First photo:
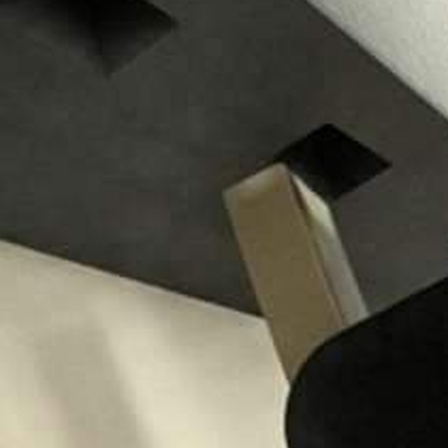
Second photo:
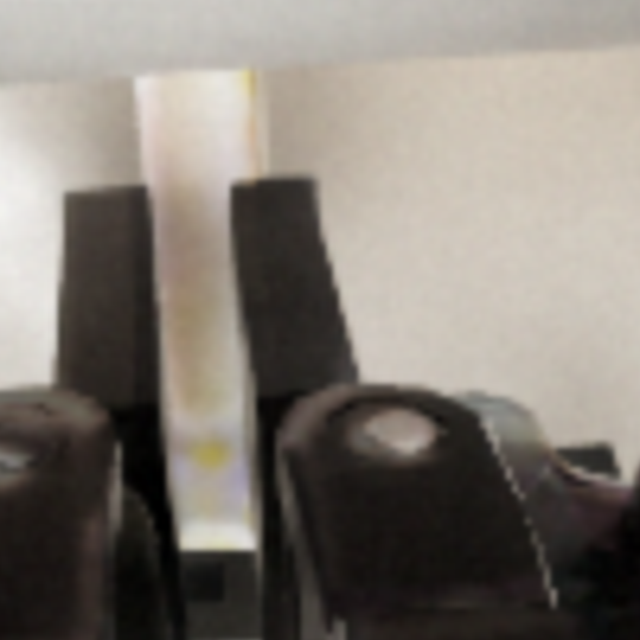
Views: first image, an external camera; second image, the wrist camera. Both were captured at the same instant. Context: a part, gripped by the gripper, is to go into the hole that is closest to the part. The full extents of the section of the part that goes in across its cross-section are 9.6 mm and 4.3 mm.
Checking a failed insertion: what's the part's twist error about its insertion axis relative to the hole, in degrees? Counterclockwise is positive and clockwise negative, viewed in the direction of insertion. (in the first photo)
-11°
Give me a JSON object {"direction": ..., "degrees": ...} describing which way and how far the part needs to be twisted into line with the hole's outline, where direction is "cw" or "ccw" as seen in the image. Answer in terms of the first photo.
{"direction": "ccw", "degrees": 11}
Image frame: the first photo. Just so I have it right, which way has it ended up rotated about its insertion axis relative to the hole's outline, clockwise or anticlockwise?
Clockwise
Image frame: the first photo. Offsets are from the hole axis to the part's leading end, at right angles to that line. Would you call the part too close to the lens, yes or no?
Yes
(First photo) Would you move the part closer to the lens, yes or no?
No
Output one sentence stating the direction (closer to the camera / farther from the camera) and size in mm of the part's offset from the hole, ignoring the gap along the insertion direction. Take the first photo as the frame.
The part is 4.9 mm closer to the camera.
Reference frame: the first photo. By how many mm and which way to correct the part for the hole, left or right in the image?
4.2 mm right
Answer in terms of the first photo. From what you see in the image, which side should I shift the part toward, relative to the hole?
The right
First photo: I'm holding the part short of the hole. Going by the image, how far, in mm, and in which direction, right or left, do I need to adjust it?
4.2 mm, right
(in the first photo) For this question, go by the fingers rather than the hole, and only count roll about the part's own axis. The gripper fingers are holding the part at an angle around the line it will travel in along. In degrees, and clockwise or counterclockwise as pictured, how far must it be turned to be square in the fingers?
12 degrees, counterclockwise
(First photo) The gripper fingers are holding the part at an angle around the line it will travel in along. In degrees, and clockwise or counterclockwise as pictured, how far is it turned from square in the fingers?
12 degrees, clockwise
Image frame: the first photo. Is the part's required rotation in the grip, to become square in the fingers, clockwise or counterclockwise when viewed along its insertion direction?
Counterclockwise
